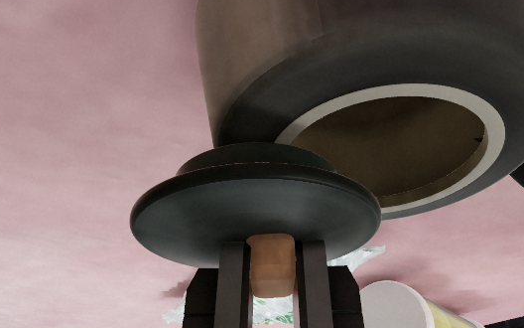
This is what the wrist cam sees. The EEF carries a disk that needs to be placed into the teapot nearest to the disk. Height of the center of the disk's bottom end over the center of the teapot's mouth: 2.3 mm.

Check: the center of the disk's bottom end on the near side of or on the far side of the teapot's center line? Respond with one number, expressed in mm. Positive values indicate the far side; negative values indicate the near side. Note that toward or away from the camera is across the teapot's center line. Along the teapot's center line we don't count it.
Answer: 2

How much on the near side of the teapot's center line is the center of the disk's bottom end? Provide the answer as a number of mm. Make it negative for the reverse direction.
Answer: -2

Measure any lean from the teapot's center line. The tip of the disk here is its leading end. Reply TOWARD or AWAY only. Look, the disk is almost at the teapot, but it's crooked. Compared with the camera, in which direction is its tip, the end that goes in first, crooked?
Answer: TOWARD

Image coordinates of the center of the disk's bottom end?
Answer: (257, 186)

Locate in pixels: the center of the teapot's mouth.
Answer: (382, 163)

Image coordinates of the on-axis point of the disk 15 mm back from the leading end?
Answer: (258, 241)

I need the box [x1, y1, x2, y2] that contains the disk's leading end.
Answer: [173, 141, 338, 219]

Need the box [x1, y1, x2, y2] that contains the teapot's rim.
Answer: [282, 97, 488, 209]

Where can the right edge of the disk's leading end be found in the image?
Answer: (338, 179)

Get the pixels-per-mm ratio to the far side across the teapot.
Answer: 2.1

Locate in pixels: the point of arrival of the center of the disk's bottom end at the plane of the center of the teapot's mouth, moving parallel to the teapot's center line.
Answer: (257, 179)
